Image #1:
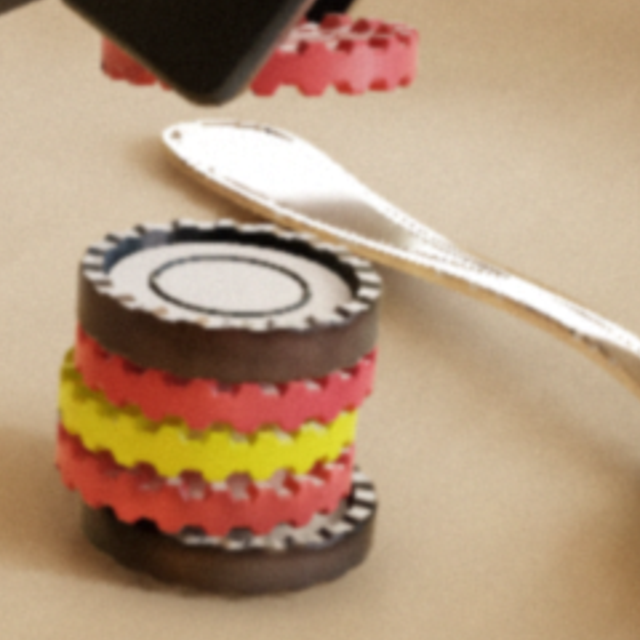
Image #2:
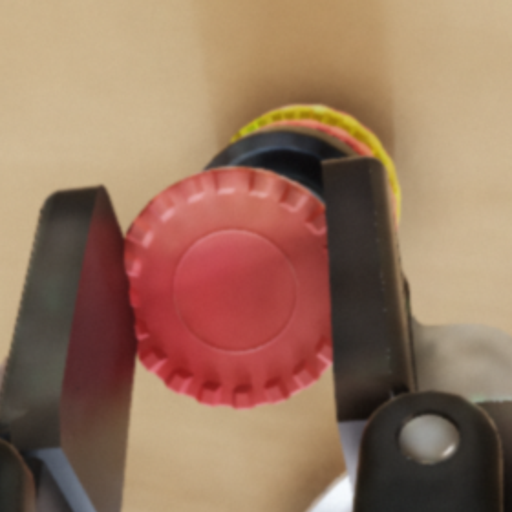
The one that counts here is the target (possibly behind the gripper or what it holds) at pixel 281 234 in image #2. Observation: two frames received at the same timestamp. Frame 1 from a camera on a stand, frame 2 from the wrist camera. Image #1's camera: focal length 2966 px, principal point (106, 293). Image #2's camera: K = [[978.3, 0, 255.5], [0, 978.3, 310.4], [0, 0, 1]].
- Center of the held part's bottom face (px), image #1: (258, 77)
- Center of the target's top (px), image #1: (231, 270)
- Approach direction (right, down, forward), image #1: [-0.07, 0.93, 0.36]
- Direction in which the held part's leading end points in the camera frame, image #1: [-0.02, 0.98, 0.19]
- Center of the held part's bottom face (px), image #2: (238, 285)
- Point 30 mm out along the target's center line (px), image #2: (229, 294)
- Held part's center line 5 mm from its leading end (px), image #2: (233, 292)
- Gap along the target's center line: 21.7 mm
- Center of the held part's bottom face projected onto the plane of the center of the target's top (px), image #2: (274, 243)
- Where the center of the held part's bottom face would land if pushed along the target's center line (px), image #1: (240, 276)
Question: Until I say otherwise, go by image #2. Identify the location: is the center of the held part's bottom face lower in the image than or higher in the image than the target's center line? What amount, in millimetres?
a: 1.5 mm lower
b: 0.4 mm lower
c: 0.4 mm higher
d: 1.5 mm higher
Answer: a
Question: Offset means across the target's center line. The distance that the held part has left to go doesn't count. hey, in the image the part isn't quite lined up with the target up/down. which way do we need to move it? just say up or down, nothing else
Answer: up
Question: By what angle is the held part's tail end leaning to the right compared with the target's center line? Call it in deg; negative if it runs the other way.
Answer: 8
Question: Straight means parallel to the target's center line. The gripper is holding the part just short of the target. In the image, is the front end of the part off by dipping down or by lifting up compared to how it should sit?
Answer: down
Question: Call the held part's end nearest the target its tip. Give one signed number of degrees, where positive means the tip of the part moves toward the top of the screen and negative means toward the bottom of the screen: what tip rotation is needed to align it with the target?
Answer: 7
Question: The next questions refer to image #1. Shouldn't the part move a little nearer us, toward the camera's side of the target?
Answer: No
